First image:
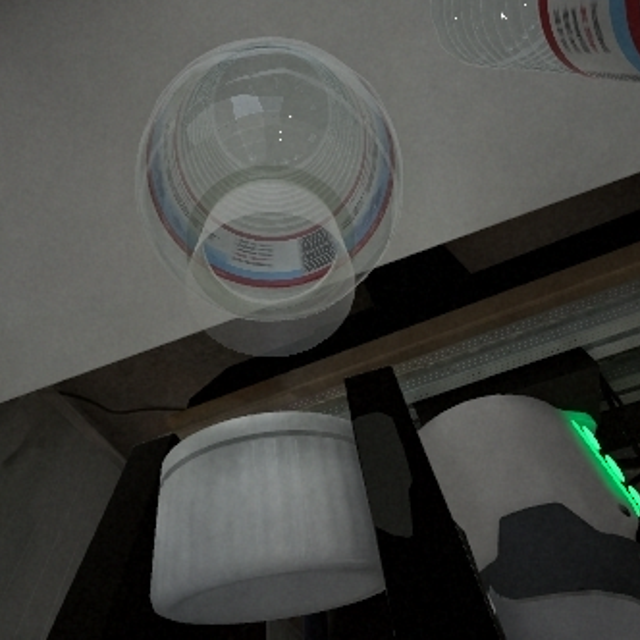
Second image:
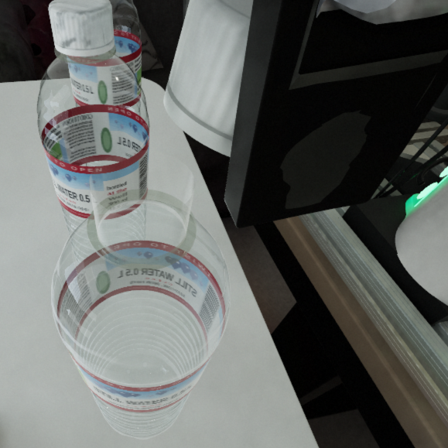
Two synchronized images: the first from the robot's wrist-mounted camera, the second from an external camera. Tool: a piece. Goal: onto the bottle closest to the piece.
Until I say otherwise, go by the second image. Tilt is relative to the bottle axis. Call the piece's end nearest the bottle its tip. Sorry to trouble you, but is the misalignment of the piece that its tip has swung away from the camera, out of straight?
No
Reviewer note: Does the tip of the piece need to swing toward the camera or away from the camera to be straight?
The tip needs to swing 4.2° away from the camera.
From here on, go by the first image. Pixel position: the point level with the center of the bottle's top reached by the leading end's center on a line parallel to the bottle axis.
(270, 334)
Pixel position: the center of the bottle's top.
(271, 252)
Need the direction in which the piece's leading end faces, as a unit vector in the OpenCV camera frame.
[-0.12, -0.68, 0.73]
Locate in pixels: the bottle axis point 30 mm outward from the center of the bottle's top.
(272, 372)
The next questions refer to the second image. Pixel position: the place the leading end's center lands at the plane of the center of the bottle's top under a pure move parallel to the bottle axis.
(208, 236)
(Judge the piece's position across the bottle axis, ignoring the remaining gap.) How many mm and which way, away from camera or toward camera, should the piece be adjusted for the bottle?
1.8 mm away from the camera.
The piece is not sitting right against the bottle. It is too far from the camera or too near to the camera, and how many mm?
Too near to the camera, by 1.8 mm.
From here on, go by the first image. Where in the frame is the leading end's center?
(271, 467)
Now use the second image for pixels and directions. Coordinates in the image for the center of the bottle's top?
(141, 223)
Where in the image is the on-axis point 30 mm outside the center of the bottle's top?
(142, 103)
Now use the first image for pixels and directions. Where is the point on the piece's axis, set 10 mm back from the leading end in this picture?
(279, 553)
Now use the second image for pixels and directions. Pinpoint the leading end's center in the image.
(239, 120)
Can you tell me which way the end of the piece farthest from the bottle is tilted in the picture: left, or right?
Right
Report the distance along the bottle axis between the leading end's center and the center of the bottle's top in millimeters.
29.3 mm
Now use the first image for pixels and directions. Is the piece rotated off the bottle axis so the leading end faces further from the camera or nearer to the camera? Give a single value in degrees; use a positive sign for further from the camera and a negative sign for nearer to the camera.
-11.1
